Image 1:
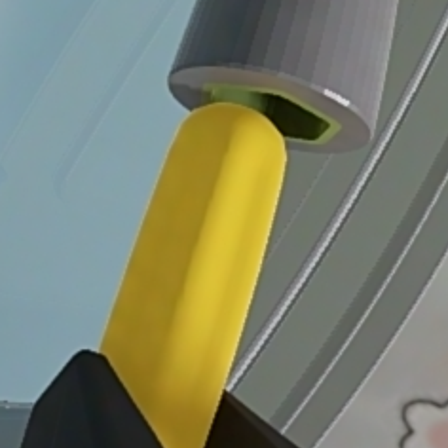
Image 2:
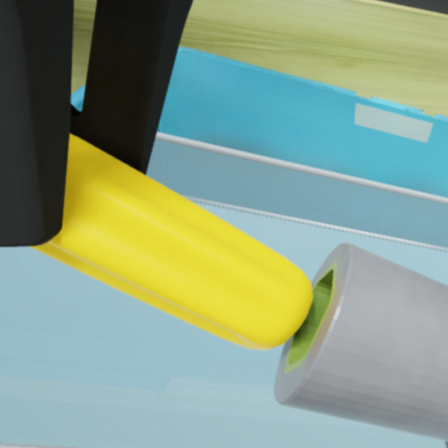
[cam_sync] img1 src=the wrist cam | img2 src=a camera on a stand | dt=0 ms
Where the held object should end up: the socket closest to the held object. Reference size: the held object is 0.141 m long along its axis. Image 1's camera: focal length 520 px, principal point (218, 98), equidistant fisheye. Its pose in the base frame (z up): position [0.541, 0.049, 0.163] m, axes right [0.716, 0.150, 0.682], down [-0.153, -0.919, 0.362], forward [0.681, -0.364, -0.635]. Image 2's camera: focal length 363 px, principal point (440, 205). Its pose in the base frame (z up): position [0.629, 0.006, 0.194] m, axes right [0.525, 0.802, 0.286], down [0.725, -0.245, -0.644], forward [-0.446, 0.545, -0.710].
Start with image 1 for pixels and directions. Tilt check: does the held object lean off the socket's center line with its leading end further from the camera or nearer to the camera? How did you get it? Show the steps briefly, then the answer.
If it were straight, the held object would be seen about 73° from end-on
It's seen about 63° from end-on
Its rear end leans 73 - 63 = 10° nearer to the camera, so its leading end points further from the camera
=> Further
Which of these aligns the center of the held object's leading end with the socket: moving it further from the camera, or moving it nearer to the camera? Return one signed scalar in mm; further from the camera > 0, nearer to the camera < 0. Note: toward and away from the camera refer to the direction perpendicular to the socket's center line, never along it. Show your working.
Image 1: leading end at (239, 117), socket at (267, 116)
Image 2: leading end at (300, 320), socket at (311, 315)
Let g be the gap along the axis, d the offset away from image 1's camera, and s the offset to the right in image 1
s ≈ -4.0 mm
In image 1 it looks 1.4 mm out along the axis: 0.95 g + 0.31 d + 0.01 s = 1.4
In image 2 it looks 1.6 mm across the axis (down is positive): 0.99 d + 0.13 s = 1.6
Solving: g = 0.8 mm, d = 2.1 mm
=> -2.1
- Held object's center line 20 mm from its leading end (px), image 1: (201, 239)
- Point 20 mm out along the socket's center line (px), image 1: (229, 244)
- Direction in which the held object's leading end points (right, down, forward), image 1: [0.28, -0.84, 0.47]
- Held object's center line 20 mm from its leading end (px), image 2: (208, 271)
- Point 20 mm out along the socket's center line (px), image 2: (205, 280)
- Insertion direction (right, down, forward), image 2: [0.81, 0.43, 0.40]
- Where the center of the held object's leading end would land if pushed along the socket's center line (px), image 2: (303, 321)
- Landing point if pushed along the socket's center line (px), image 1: (241, 112)
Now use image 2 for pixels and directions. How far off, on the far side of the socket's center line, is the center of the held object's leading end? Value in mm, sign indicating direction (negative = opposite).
4.3
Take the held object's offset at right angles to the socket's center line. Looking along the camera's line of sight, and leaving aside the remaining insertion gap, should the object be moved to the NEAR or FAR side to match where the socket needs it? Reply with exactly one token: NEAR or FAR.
NEAR
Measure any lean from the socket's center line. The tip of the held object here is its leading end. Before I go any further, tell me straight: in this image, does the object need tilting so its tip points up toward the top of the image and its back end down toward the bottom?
Yes
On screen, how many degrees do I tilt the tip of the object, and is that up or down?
9°, up
